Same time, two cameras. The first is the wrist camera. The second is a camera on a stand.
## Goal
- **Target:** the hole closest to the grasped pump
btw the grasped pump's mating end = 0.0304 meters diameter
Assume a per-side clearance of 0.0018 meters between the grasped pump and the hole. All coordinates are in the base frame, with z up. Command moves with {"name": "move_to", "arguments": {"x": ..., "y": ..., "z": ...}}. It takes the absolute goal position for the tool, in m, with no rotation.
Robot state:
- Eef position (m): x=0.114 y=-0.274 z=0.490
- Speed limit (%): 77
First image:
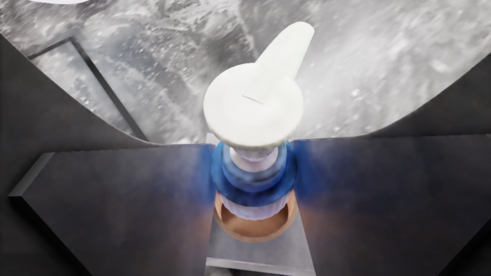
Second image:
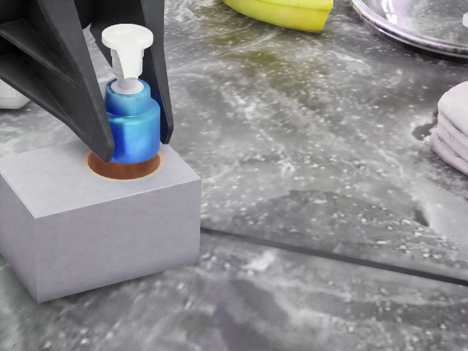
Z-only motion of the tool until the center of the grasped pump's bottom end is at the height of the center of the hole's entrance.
{"name": "move_to", "arguments": {"x": 0.114, "y": -0.274, "z": 0.482}}
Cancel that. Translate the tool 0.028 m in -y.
{"name": "move_to", "arguments": {"x": 0.114, "y": -0.302, "z": 0.490}}
